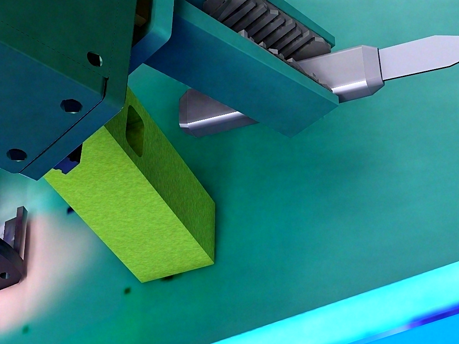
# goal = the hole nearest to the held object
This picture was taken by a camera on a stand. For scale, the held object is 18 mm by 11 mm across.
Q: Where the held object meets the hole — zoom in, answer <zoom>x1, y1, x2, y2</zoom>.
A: <zoom>80, 70, 260, 250</zoom>
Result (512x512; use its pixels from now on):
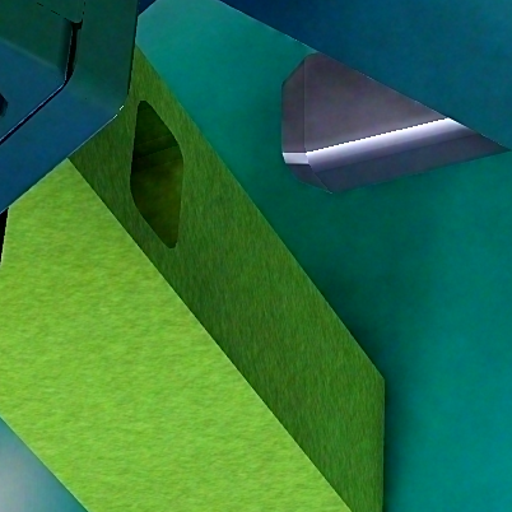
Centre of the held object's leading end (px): (293, 131)
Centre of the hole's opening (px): (157, 173)
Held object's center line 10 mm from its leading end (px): (363, 113)
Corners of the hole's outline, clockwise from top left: (139, 89), (185, 150), (175, 259), (127, 198)
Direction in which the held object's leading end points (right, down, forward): [-0.93, 0.21, 0.32]
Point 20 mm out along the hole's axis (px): (289, 131)
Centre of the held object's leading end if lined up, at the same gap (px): (302, 127)
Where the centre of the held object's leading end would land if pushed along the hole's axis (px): (147, 177)

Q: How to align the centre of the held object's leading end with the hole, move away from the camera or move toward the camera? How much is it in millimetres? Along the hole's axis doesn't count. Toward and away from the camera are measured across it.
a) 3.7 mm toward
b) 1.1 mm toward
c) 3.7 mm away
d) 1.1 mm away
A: c

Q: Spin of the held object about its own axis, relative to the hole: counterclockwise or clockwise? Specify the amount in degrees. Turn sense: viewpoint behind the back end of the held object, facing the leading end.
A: Counterclockwise, 10°

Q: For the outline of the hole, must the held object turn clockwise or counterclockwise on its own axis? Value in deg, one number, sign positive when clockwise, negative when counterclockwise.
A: +10

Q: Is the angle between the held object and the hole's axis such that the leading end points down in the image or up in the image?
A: Up
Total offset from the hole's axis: 3.7 mm
